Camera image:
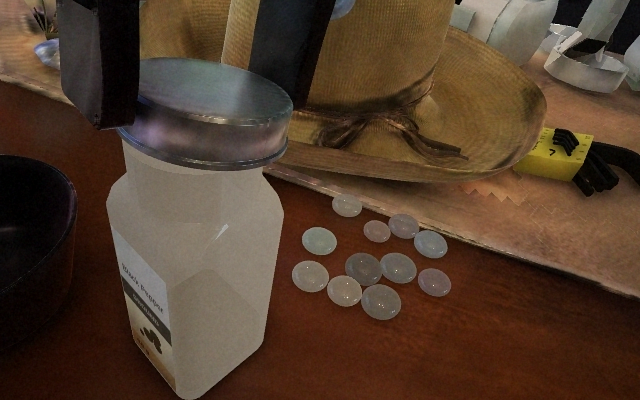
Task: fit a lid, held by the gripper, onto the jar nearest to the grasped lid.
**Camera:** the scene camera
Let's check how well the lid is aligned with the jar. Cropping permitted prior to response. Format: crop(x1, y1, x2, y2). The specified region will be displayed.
crop(30, 30, 320, 320)
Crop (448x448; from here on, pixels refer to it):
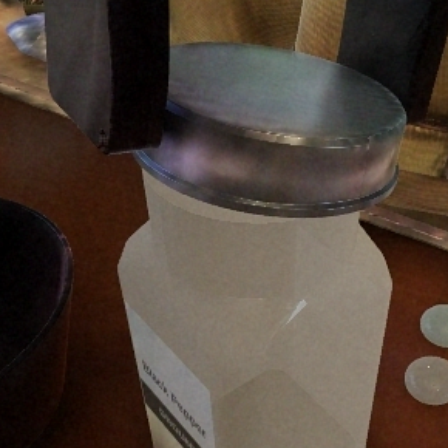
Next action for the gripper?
Swing the lid's upper end 6° to the left and 6° nearer to the camera, pivoting on its lower end. Move the lid 2 mm to the left and 4 mm further from the camera. Then guide it straight on.
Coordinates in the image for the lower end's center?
(271, 152)
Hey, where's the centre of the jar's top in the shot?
(257, 159)
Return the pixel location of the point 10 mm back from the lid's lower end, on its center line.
(277, 96)
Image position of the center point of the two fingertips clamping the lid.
(263, 126)
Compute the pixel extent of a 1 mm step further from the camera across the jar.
2.9
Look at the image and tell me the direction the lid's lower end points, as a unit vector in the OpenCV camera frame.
[-0.24, 0.83, 0.51]
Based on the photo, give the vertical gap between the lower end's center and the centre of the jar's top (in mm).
4 mm
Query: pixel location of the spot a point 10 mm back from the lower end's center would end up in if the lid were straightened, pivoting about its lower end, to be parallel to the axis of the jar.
(270, 98)
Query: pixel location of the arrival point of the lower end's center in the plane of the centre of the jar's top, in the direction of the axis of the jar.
(272, 171)
